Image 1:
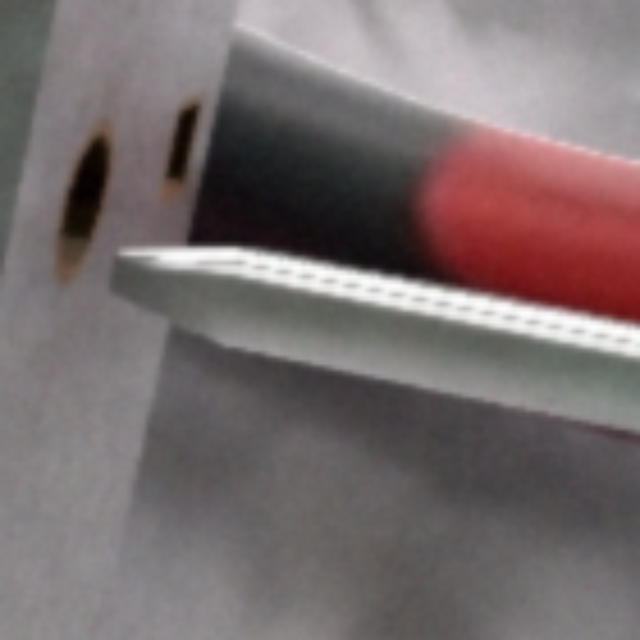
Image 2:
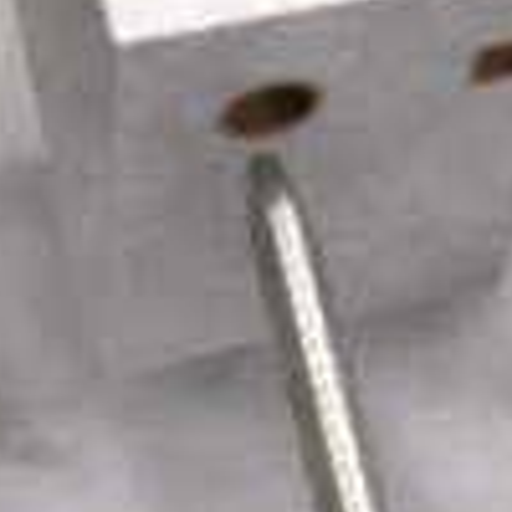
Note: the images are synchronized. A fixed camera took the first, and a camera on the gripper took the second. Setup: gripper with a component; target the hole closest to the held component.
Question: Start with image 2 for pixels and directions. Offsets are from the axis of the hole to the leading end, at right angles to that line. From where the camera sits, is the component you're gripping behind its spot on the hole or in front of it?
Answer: Behind
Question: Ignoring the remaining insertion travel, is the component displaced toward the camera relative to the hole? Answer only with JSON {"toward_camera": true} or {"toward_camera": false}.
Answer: {"toward_camera": false}
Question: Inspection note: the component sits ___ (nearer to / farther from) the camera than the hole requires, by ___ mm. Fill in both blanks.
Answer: Farther from, 3 mm
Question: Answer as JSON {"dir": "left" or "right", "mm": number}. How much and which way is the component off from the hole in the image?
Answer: {"dir": "left", "mm": 2}
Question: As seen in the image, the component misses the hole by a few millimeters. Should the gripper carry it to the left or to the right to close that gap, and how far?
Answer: To the right, 2 mm
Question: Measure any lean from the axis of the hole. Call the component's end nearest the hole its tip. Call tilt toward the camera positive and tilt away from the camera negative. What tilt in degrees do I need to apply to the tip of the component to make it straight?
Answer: +5°
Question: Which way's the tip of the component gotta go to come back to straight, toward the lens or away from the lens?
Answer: Toward
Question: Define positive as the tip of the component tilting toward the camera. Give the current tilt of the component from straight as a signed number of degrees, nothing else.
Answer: -5
